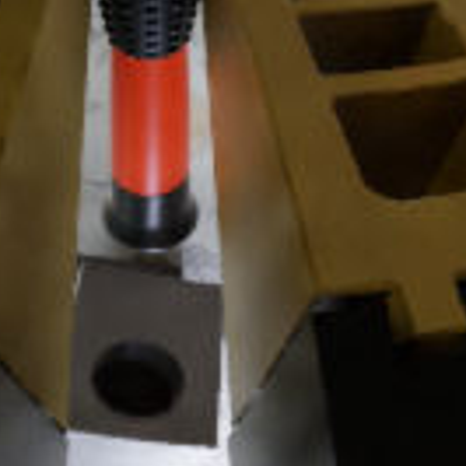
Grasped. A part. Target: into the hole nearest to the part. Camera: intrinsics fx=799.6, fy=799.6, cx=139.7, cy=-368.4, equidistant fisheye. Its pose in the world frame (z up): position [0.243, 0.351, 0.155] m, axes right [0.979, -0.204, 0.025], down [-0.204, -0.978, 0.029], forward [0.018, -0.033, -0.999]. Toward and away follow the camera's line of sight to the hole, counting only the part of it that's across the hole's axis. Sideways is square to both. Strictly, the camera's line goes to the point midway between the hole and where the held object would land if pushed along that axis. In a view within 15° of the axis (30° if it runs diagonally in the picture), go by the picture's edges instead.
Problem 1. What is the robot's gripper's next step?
Swing the part's back end 9° to the right and 6° away from the viewer, pivoting on its leading end. Move the part 10 mm to the right and 14 mm toward the viewer. Then slide it straight in.
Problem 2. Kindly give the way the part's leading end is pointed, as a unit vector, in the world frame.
[-0.18, -0.94, -0.29]
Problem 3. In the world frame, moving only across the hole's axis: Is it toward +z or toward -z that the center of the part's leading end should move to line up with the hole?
+z
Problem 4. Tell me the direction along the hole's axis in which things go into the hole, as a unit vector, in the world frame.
[-0.36, -0.90, -0.24]
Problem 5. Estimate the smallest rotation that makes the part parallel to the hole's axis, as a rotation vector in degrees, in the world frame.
[-2, 3, -10]
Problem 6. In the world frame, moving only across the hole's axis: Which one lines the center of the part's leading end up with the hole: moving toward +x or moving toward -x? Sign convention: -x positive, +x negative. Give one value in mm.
-3
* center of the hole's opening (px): (138, 378)
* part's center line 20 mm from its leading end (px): (149, 153)
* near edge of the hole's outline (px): (121, 413)
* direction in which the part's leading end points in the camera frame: [0.01, 0.95, 0.31]
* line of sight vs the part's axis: 30°
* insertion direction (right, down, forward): [-0.18, 0.95, 0.27]
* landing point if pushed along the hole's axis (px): (115, 304)
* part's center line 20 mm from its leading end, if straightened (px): (175, 150)
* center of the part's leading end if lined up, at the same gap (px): (180, 302)
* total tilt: 11°
